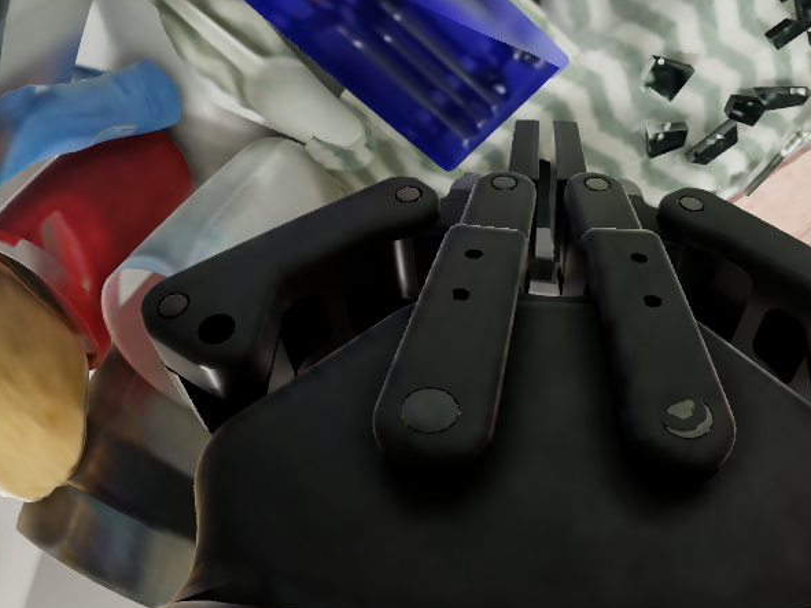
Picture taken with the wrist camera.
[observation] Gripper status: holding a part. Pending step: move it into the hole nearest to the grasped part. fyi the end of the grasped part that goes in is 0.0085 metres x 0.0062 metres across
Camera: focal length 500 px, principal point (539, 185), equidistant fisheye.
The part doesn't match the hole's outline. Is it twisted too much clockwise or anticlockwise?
clockwise
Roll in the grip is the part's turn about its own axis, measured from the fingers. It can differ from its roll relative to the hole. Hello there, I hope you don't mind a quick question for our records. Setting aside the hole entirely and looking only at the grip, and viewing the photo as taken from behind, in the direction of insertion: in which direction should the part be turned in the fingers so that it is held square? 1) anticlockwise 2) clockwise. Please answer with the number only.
1
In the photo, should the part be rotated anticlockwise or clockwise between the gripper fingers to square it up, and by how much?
It should be rotated 28° anticlockwise between the fingers.
